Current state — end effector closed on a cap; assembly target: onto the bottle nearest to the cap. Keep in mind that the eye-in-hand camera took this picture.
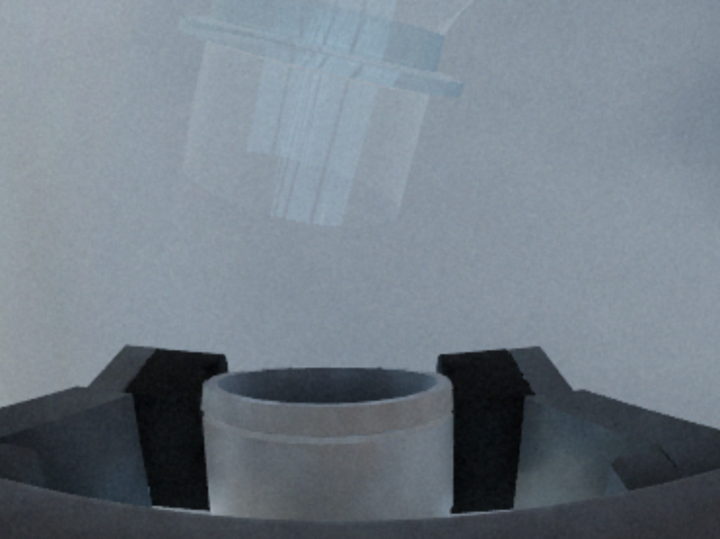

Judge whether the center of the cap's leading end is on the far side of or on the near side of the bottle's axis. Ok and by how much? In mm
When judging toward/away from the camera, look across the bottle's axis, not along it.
Unclear from this view: somewhere between 11 mm to the near side and 0 mm. A closer look or another angle would help.
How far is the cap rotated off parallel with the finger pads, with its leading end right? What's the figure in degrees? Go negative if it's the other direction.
0
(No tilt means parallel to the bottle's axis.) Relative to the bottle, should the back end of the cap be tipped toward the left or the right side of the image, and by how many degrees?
Toward the left side, 14 degrees
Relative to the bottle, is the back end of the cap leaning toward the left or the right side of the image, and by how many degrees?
Toward the right side, 14 degrees
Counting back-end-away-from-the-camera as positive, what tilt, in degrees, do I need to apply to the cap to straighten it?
24 degrees
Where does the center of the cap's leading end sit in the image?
x=327, y=382
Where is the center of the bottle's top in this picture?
x=318, y=64
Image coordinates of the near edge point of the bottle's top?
x=303, y=72
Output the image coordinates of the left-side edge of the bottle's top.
x=184, y=31
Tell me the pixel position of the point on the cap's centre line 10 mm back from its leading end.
x=329, y=456
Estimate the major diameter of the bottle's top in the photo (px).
288
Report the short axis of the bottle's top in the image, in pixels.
20
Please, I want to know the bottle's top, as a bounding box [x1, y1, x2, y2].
[177, 31, 457, 101]
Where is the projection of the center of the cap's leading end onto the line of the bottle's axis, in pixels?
x=254, y=352
